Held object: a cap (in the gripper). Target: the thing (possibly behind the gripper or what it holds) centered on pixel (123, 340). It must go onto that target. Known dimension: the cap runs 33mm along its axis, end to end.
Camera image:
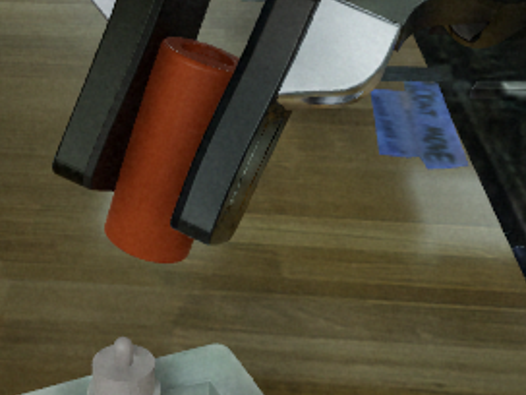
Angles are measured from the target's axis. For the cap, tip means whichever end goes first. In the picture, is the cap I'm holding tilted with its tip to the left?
Yes
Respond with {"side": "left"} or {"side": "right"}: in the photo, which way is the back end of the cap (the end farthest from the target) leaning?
{"side": "right"}
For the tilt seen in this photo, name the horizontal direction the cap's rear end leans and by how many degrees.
Right, 17°
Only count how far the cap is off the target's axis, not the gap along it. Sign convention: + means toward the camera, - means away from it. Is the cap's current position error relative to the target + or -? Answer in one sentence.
The error is -.
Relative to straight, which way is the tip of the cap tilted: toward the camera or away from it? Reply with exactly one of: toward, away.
toward
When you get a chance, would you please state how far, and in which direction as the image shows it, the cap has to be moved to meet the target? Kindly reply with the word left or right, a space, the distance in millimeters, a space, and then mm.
left 4.6 mm
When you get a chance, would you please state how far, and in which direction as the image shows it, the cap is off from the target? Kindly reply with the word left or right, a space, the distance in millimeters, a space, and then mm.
right 4.6 mm
